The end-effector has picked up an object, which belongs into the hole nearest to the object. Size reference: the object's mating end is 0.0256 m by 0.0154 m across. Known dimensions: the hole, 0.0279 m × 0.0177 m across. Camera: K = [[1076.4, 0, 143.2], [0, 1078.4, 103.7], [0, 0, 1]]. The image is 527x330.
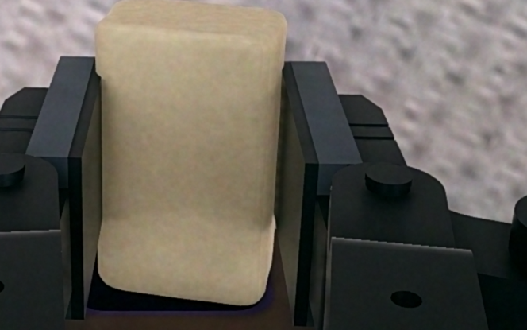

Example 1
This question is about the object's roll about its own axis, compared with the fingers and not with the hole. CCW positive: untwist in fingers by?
+11.4°

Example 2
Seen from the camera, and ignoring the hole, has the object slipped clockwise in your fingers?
Yes

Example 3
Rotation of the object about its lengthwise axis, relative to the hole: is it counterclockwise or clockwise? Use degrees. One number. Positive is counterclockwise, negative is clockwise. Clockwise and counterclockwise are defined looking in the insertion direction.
-11.9

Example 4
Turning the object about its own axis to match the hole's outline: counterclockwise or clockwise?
counterclockwise

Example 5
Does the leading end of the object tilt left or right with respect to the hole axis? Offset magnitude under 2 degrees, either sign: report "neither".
neither

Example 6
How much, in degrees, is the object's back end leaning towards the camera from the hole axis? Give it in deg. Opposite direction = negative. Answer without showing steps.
0.8

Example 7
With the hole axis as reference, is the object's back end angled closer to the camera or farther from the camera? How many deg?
closer, 0.8 degrees

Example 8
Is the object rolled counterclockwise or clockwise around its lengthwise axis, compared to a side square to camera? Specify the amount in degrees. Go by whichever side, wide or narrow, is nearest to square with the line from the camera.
clockwise, 10.9 degrees

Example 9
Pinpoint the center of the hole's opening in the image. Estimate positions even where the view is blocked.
(170, 278)

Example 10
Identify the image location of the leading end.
(185, 274)

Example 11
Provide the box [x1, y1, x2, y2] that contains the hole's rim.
[77, 248, 262, 311]

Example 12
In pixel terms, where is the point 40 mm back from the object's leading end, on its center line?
(191, 27)

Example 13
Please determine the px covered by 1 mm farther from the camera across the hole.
3.5

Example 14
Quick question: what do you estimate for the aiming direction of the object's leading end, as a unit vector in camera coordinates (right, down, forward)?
[-0.01, 0.92, 0.40]

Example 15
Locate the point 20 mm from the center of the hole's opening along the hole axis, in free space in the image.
(169, 160)

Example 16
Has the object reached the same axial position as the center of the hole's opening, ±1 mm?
yes

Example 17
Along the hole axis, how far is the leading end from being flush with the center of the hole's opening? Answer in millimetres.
0.8 mm

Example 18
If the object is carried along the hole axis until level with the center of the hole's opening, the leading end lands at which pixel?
(185, 279)

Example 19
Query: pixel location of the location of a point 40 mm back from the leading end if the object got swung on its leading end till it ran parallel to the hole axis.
(185, 25)
